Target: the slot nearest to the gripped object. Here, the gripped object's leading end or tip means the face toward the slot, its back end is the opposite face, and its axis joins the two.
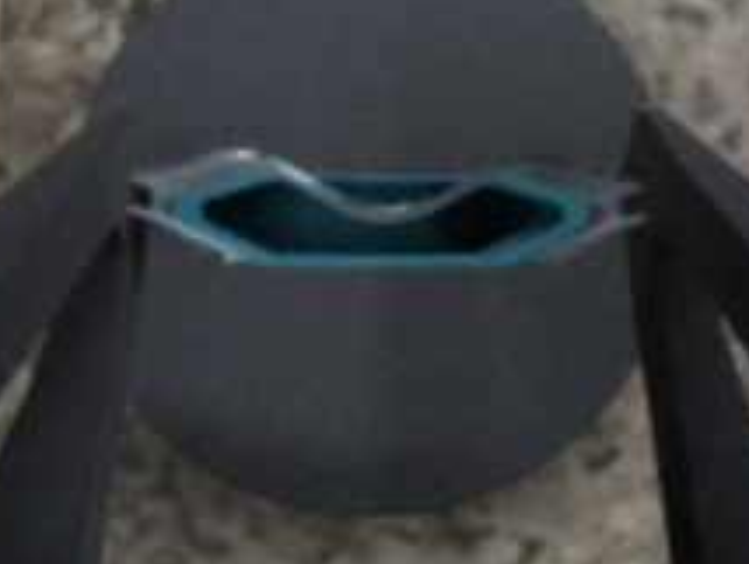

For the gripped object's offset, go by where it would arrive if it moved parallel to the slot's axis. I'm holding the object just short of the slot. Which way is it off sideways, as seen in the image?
Left.
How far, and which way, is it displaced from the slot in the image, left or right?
6.1 mm left
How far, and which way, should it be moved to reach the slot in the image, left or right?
6.1 mm right
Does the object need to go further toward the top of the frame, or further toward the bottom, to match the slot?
Further toward the bottom
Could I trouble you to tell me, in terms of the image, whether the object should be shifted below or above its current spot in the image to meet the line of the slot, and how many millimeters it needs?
Below, 1.4 mm
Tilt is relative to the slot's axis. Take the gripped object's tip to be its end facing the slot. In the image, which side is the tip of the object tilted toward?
Right
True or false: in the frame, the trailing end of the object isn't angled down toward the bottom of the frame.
True
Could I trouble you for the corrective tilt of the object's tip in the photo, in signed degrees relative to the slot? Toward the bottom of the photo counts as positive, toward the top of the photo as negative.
-5°
